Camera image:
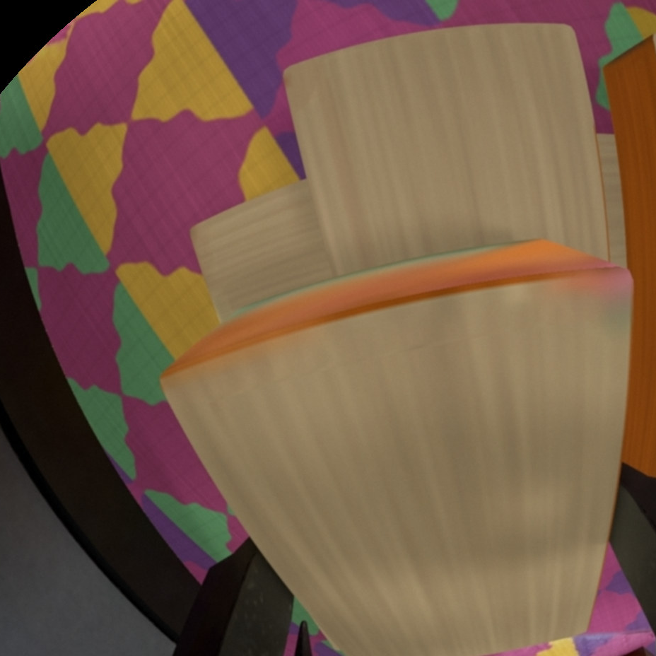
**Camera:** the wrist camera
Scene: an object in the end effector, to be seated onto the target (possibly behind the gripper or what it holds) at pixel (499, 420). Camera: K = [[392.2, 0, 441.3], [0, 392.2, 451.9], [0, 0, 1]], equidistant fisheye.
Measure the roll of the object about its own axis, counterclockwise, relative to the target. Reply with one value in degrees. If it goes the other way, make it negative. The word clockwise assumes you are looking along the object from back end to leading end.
0
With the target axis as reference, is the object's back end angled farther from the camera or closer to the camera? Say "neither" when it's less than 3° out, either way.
neither
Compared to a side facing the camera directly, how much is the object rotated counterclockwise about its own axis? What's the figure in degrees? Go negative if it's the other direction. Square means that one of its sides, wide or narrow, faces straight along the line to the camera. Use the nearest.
6
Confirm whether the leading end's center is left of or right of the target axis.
left
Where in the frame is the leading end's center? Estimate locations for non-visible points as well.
(431, 454)
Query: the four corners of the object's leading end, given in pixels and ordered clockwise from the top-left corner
(236, 308), (549, 237), (557, 546), (363, 581)
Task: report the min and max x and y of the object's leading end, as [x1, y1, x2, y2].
[236, 237, 557, 581]
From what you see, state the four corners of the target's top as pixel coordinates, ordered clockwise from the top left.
(279, 68), (574, 23), (589, 600), (445, 624)
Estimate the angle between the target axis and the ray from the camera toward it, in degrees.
32°
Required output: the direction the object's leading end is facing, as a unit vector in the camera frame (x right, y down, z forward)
[-0.08, -0.59, 0.81]
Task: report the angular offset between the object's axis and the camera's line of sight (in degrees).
36°
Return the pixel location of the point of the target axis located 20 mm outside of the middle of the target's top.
(509, 457)
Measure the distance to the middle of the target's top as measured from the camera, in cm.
12.6 cm
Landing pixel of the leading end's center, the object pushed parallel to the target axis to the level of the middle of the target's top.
(431, 428)
